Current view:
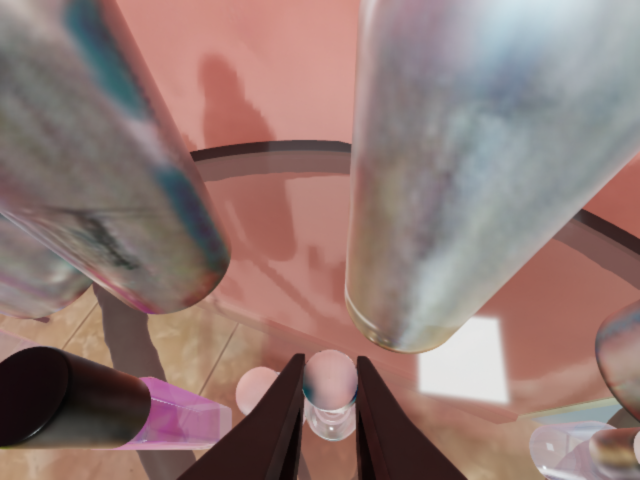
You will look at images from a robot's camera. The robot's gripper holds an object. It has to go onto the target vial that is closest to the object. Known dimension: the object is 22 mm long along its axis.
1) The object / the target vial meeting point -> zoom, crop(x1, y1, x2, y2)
crop(280, 320, 400, 440)
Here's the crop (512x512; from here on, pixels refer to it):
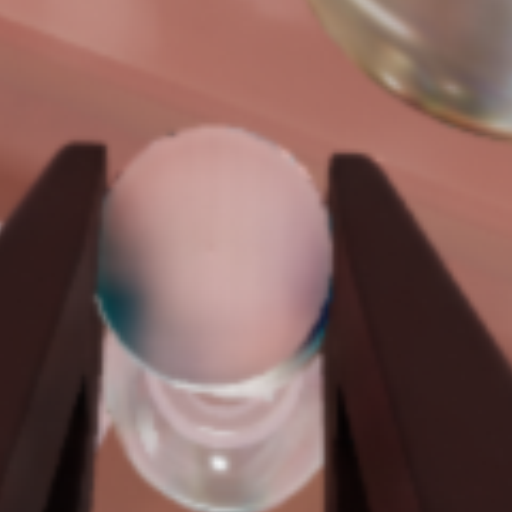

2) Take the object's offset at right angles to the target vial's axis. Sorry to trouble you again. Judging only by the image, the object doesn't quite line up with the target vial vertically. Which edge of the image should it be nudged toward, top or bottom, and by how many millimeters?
Bottom, 4.0 mm

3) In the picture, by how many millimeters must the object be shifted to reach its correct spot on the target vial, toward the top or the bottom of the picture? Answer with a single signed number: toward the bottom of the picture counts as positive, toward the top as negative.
+4.0 mm

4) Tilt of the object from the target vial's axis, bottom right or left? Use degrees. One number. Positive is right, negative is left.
4

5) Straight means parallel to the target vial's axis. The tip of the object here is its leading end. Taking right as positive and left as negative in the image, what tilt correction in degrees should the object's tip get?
-4°

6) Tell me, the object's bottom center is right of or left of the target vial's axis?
Right

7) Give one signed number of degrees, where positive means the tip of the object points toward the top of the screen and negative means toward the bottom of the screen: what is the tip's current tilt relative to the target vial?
3

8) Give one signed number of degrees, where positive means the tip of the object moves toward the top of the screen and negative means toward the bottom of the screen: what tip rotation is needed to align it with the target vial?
-3

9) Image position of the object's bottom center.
[235, 282]

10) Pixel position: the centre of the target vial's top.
[223, 351]

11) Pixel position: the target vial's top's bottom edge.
[225, 434]

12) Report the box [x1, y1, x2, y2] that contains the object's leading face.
[133, 174, 339, 398]

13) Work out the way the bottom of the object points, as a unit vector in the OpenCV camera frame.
[0.11, 0.46, 0.88]

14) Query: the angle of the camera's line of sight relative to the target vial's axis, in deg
6

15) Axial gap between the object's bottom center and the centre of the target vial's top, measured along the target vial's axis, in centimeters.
Hard to tell when looking along the axis: roughly 0.10 to 1.60 cm. A side view would settle it.

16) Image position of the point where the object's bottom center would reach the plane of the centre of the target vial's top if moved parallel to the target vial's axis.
[236, 301]
